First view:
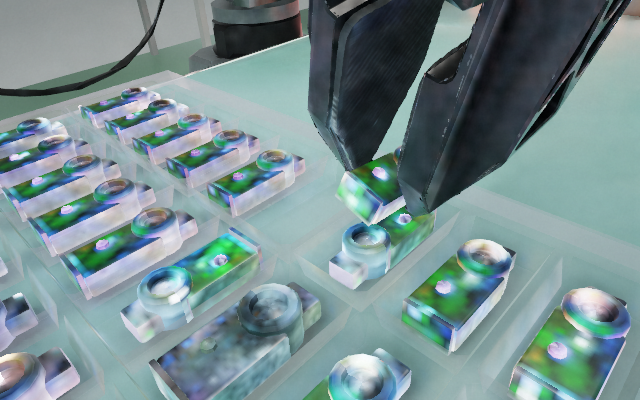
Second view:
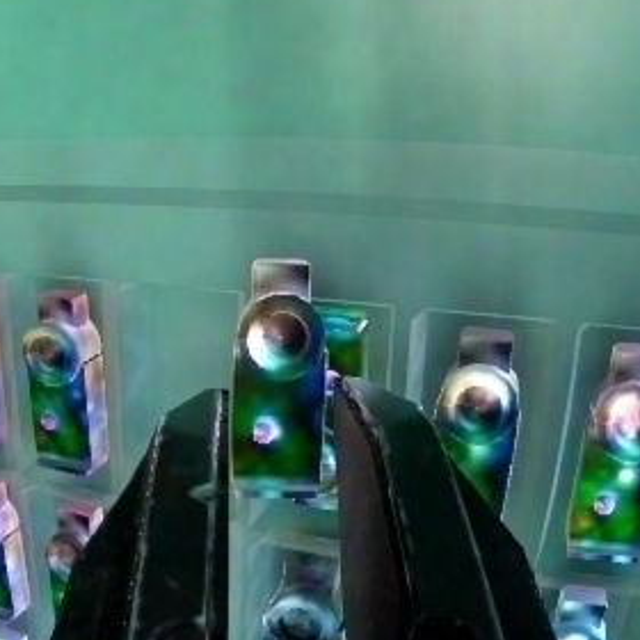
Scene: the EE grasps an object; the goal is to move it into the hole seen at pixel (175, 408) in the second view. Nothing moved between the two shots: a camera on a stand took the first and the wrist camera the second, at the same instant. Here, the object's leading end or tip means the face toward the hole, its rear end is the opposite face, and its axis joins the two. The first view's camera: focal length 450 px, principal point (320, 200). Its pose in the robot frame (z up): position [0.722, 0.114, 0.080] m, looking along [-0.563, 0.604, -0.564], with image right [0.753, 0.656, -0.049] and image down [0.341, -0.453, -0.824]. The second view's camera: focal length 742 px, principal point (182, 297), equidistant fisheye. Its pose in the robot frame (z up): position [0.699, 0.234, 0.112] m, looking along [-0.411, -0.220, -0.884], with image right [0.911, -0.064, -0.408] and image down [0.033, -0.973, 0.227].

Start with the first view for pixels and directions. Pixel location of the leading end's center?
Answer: (389, 189)

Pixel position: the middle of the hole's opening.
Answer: (313, 195)

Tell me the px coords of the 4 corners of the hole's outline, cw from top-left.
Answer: (232, 213), (334, 156), (388, 178), (286, 247)

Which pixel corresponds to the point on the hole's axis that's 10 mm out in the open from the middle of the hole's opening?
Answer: (311, 164)

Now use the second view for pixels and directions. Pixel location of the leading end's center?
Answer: (277, 372)

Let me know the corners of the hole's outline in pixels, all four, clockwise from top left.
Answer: (113, 282), (238, 293), (235, 527), (123, 503)

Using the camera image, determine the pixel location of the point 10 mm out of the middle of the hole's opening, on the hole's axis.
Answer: (148, 431)

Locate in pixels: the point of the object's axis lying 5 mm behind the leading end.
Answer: (279, 380)

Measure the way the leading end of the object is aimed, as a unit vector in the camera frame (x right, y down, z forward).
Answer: [0.07, -0.12, 0.99]

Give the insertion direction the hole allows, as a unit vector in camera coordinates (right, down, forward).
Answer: [0.41, -0.23, 0.88]

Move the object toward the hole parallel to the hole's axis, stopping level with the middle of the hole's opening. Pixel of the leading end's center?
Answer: (286, 362)

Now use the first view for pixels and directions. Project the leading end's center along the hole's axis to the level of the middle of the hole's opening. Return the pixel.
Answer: (388, 203)

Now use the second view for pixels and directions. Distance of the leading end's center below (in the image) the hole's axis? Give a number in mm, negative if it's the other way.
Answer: -10.6

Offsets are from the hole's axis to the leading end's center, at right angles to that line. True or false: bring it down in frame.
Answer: True

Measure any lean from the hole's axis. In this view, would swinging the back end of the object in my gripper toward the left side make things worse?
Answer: No

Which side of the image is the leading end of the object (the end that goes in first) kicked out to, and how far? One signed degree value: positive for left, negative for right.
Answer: 20°

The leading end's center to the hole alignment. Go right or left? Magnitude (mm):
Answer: Left, 18.4 mm

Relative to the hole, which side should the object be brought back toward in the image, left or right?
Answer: Left

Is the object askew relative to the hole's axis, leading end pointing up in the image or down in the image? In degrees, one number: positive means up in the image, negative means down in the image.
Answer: -8

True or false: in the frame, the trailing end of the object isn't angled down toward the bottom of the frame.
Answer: True

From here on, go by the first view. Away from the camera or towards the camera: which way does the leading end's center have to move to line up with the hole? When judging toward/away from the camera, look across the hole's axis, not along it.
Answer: Away

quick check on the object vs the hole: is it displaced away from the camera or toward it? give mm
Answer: toward the camera, 4.5 mm
